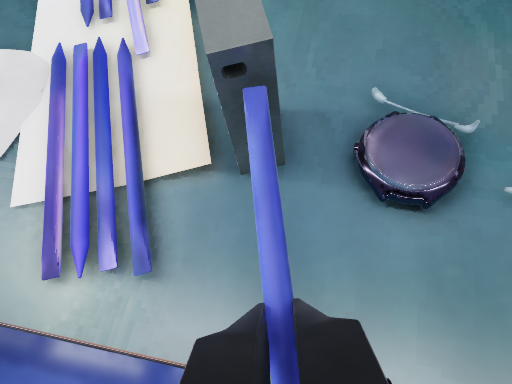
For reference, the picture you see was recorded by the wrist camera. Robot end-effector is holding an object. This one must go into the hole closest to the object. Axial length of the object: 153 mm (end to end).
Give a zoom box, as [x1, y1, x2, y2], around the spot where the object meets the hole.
[200, 50, 300, 150]
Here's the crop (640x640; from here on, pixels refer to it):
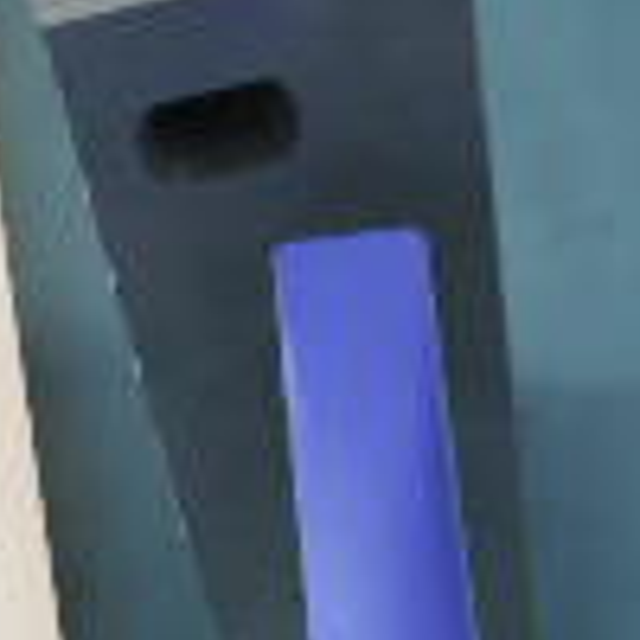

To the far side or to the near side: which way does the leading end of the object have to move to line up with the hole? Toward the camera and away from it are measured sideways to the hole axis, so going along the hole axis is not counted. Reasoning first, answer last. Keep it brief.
Leading end at (347, 239), hole at (218, 133)
Gap along the axis ≈ 7.3 mm
Pushed straight in, it lands at (321, 143)
Its miss has a component of 36.5 px to the far side
Scale that way ≈ 13.13 px/mm
Offset = 36.5 / 13.13 = 2.8 mm
Answer: Near side

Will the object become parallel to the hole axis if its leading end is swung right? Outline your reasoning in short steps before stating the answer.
Leading end at (347, 239)
20 mm back along its center line: (382, 542)
If it were straight, that would be at (425, 526)
The difference has a component of 45.9 px left
At about 19.53 px/mm, that's 45.9 / 19.53 = 2.4 mm
Its tail end leans asin(2.4 / 20) = 7° that way, so its leading end points right
Answer: No

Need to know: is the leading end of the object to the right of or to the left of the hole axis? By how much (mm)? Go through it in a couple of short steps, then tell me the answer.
Leading end at (347, 239), hole at (218, 133)
Gap along the axis ≈ 7.3 mm
Pushed straight in, it lands at (321, 143)
Its miss has a component of 97.0 px right
Scale that way ≈ 18.01 px/mm
Offset = 97.0 / 18.01 = 5.4 mm
Answer: Right, 5.4 mm

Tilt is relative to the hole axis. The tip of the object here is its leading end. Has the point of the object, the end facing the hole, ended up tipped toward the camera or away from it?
Toward the camera

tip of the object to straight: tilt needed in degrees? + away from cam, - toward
+2°
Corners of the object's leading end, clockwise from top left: (270, 241), (422, 221), (424, 236), (273, 256)
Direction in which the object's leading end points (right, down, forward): [-0.09, -0.89, 0.44]
